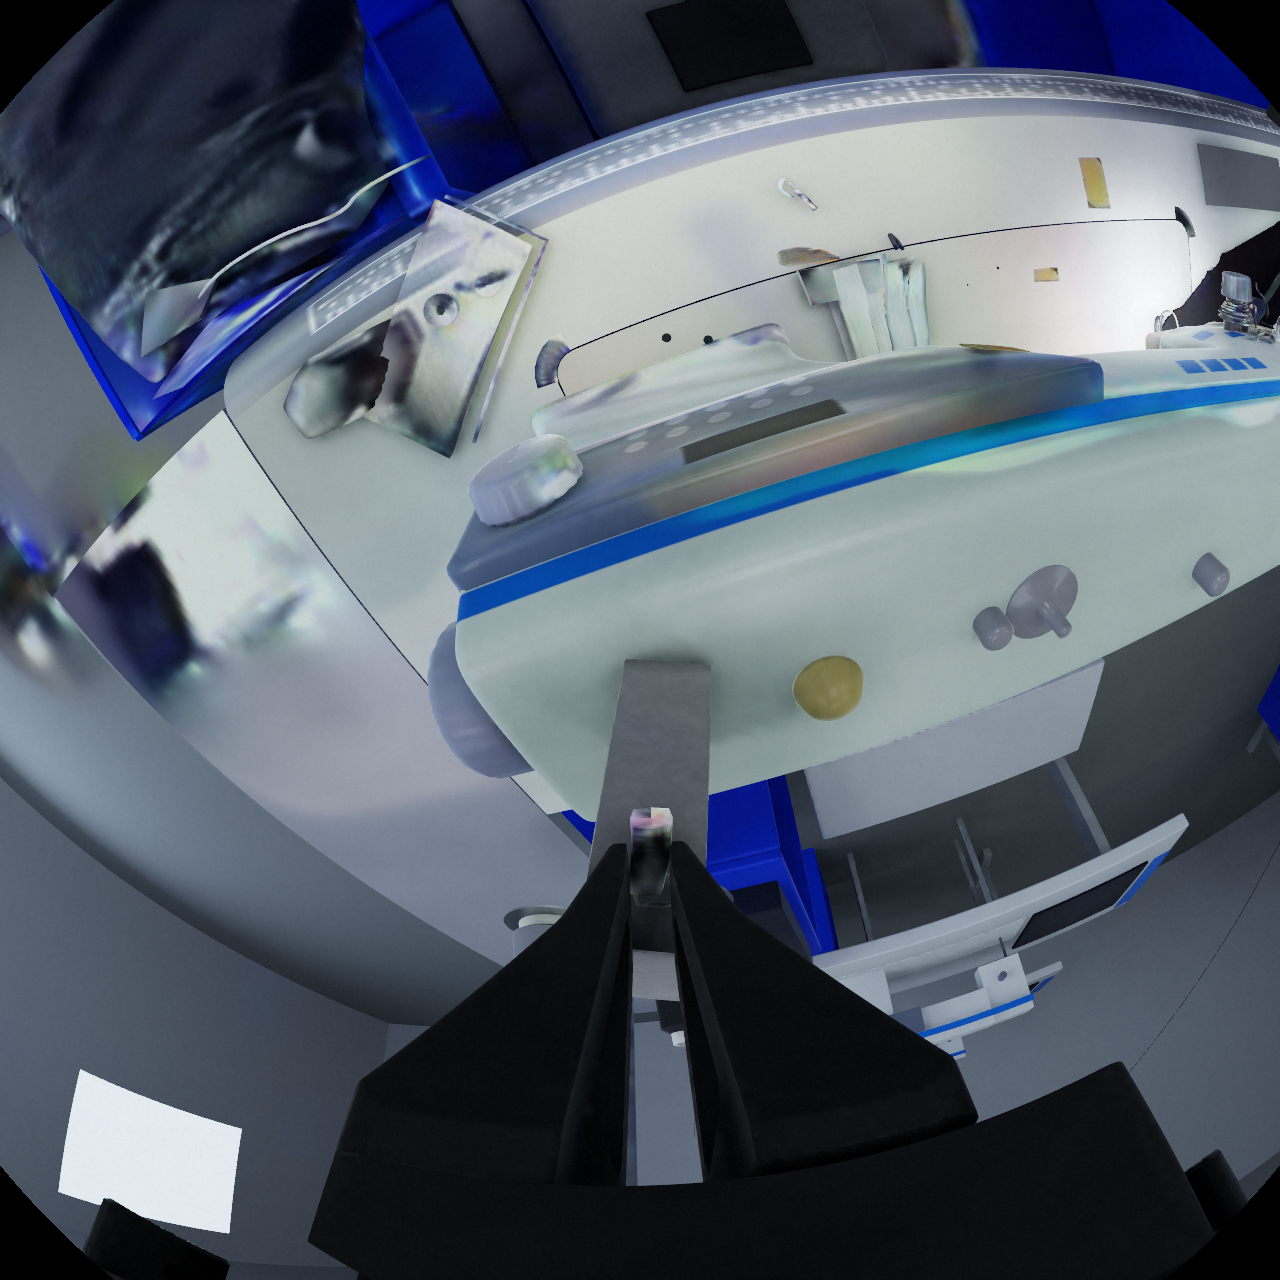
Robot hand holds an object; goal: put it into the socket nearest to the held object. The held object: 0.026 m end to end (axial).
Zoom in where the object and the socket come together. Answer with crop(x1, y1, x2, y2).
crop(560, 790, 690, 920)
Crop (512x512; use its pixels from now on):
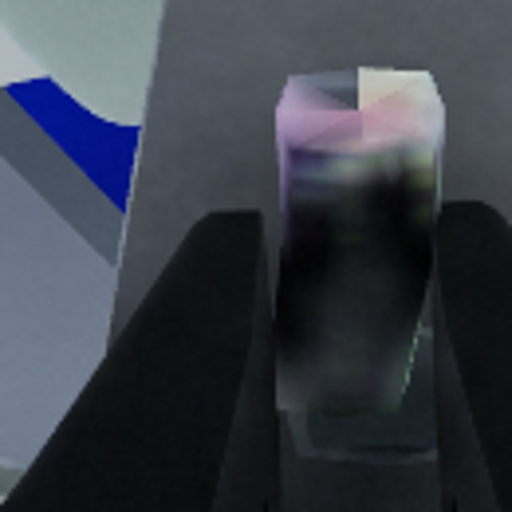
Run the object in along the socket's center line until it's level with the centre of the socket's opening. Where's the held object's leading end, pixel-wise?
(337, 387)
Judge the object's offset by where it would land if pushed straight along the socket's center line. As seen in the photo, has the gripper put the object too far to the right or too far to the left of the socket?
It has put it too far to the left.
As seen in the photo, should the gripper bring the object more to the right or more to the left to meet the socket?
It should bring it more to the right.
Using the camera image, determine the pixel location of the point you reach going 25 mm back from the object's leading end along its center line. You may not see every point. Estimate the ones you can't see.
(359, 121)
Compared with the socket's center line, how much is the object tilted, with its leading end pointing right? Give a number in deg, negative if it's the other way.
+1
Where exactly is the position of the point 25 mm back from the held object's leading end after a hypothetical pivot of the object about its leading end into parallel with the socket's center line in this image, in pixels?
(360, 148)
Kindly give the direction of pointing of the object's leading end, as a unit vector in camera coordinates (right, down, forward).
[-0.03, 0.80, 0.60]
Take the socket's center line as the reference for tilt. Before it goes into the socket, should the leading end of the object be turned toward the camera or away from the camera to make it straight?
away
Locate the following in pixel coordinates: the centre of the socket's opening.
(397, 394)
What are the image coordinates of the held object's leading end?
(338, 380)
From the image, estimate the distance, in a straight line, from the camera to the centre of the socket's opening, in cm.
12.6 cm
